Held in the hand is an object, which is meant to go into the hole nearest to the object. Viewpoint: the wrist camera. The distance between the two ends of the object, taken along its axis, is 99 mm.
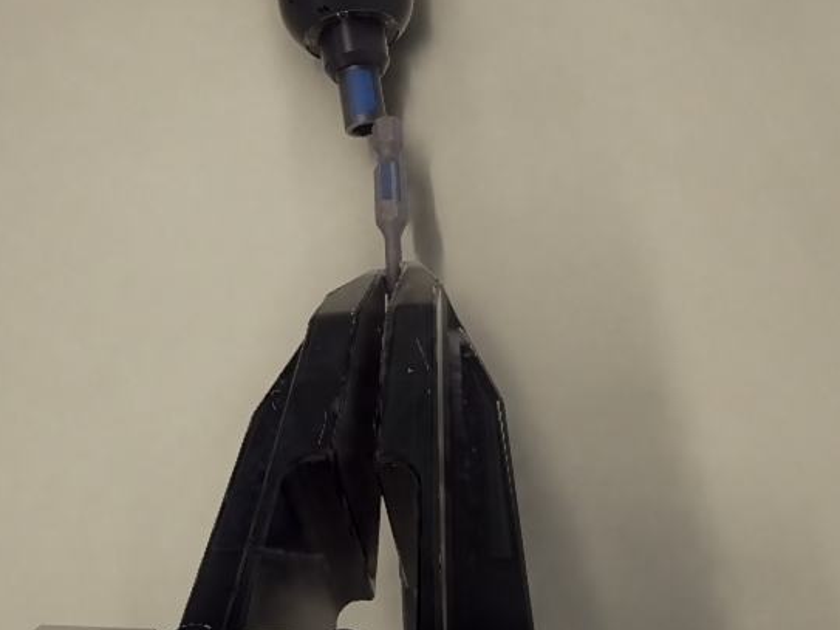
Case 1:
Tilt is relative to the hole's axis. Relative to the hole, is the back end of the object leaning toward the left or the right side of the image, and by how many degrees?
Toward the left side, 6 degrees
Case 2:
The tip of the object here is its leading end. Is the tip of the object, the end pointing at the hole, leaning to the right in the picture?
Yes
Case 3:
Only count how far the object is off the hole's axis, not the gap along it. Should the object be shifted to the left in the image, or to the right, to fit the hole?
It should be shifted to the left.
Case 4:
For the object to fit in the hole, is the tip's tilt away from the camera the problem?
Yes
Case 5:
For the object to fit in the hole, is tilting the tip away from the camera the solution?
No
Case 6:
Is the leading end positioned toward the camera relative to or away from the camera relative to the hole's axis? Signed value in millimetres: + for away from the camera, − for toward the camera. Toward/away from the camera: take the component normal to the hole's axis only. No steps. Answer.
-4.9
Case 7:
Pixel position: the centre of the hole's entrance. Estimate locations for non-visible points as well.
(366, 129)
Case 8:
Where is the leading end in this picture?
(386, 121)
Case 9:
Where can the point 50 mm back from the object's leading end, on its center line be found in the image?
(397, 339)
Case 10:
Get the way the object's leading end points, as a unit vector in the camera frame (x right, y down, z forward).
[-0.02, -0.91, 0.41]
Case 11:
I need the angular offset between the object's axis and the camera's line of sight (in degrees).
57°
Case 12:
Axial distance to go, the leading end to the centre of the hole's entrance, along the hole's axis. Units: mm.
0.8 mm
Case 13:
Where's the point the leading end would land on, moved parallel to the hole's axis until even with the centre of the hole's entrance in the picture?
(386, 118)
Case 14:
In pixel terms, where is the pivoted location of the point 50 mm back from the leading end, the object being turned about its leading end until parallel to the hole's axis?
(423, 341)
